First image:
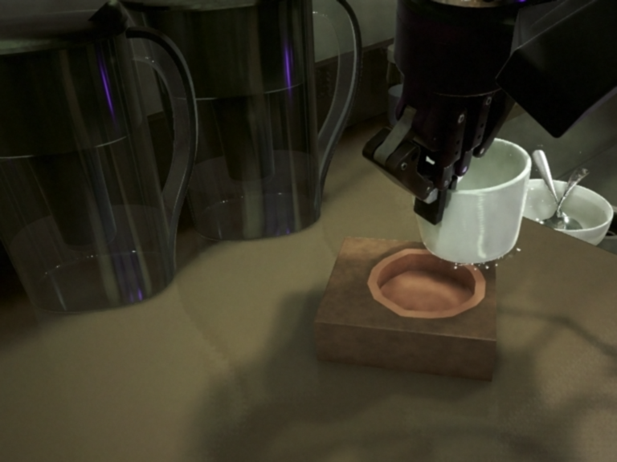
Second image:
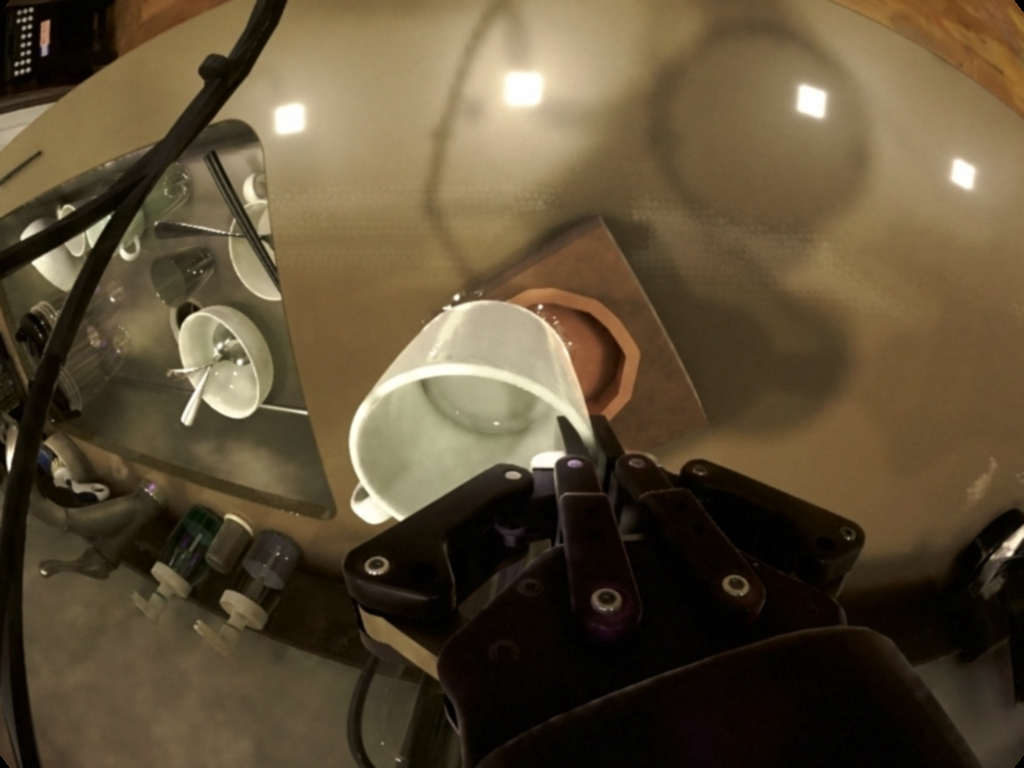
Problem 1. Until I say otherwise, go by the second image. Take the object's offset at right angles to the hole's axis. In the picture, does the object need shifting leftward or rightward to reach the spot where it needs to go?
It needs shifting rightward.
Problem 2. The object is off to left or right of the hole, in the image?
Left
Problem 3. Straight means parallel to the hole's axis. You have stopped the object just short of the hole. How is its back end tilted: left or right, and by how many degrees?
Right, 4°
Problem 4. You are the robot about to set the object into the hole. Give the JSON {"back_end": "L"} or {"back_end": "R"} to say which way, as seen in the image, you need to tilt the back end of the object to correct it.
{"back_end": "L"}
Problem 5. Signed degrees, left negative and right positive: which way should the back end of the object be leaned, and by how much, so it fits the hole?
-4°
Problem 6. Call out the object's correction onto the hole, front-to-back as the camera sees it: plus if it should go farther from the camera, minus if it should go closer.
+15 mm
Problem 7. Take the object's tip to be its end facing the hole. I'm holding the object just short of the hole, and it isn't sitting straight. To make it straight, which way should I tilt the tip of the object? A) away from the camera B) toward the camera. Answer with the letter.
A
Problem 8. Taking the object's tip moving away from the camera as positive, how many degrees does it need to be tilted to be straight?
2°
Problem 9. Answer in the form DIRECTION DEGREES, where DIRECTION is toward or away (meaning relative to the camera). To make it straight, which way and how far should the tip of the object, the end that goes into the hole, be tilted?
away 2
